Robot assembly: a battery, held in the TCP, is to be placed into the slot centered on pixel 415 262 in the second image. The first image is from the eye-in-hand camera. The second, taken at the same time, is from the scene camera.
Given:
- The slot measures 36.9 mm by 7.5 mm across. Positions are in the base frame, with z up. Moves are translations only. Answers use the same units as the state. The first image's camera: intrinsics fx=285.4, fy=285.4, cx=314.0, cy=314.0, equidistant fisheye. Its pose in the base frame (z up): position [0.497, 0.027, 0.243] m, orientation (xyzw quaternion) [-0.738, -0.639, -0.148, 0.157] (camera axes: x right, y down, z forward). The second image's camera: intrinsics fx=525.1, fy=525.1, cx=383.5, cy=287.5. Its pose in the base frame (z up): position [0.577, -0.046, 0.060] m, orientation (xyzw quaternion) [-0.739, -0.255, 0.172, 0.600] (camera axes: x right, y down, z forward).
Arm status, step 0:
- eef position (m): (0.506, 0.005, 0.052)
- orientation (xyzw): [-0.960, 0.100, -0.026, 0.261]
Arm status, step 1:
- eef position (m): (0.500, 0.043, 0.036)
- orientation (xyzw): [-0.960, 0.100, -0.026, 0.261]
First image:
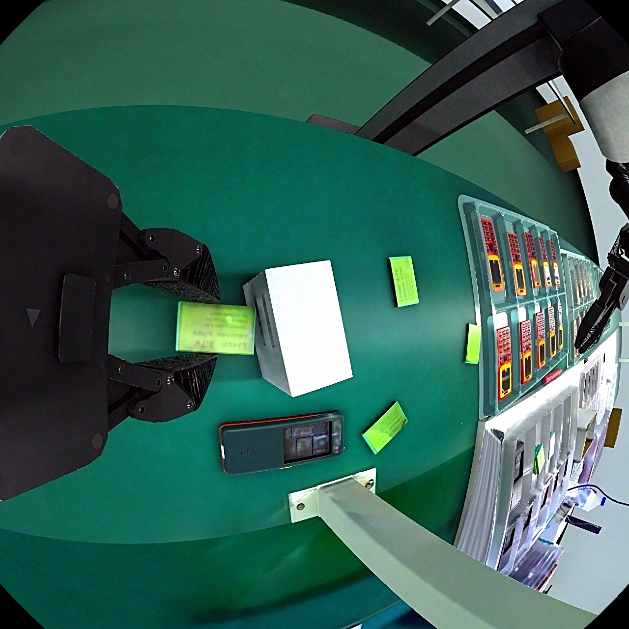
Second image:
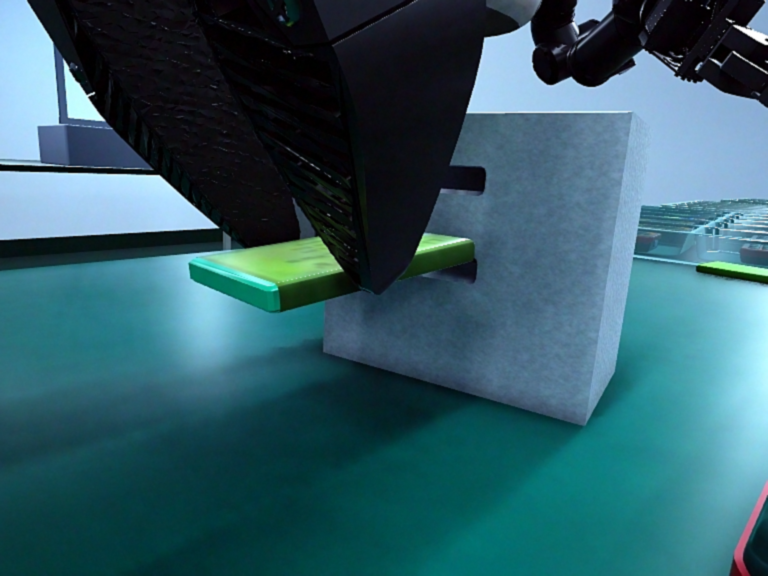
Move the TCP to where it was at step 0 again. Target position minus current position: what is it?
(0.006, -0.038, 0.016)

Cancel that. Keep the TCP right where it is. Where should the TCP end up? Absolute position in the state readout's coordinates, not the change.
(0.500, 0.043, 0.036)

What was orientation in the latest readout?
[-0.960, 0.100, -0.026, 0.261]
